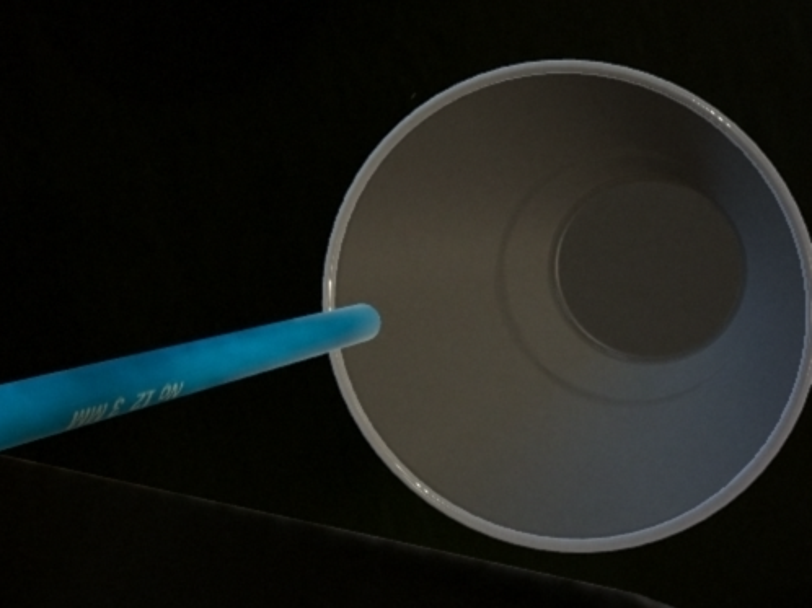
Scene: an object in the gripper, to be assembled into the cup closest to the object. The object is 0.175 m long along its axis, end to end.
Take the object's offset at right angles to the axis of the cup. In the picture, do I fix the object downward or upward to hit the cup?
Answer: Fix it upward in the picture.
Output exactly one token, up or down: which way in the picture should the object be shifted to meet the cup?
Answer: up
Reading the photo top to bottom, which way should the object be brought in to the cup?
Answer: Toward the top
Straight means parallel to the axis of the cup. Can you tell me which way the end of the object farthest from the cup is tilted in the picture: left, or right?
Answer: Left
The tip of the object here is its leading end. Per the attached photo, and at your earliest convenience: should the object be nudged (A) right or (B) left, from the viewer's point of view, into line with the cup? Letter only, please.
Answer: A
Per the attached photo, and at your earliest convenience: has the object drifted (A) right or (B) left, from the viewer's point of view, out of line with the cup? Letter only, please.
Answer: B
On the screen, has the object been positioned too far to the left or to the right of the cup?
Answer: It has been positioned too far to the left.
